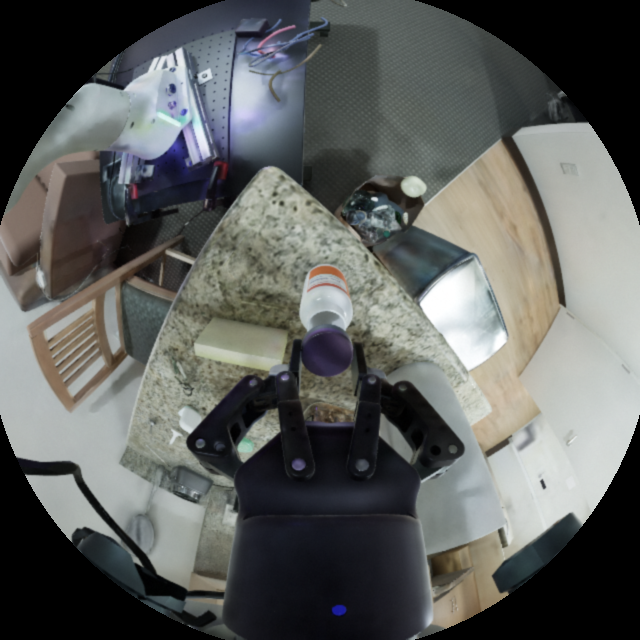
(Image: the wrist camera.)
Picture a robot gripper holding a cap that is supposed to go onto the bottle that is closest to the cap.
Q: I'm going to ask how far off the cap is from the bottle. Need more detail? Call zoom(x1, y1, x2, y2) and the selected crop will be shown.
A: zoom(260, 300, 360, 400)
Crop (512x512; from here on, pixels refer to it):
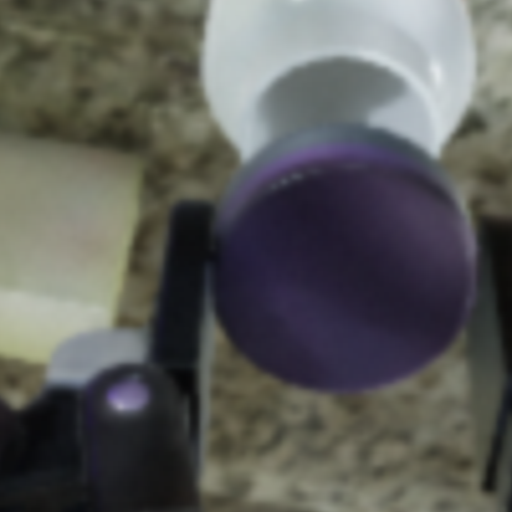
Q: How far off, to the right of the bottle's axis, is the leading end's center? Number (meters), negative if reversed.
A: -0.0003
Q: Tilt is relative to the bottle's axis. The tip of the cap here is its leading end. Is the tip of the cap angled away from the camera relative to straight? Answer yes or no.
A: yes
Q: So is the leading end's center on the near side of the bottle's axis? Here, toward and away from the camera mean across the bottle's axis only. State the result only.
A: no
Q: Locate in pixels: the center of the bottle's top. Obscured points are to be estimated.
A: [340, 138]
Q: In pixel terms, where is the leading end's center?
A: [340, 241]
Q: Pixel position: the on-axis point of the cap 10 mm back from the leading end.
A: [343, 273]
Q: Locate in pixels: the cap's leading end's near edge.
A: [337, 121]
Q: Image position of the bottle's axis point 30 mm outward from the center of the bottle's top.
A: [343, 250]
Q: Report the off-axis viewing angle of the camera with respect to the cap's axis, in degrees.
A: 28.5°
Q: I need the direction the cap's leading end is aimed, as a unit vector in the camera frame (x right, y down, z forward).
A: [-0.01, -0.37, 0.93]
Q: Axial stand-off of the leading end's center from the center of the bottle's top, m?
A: 0.0220 m
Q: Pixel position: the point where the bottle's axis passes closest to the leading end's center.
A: [342, 217]
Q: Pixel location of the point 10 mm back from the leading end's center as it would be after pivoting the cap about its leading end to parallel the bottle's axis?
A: [341, 283]
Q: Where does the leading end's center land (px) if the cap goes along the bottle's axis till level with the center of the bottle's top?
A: [339, 160]
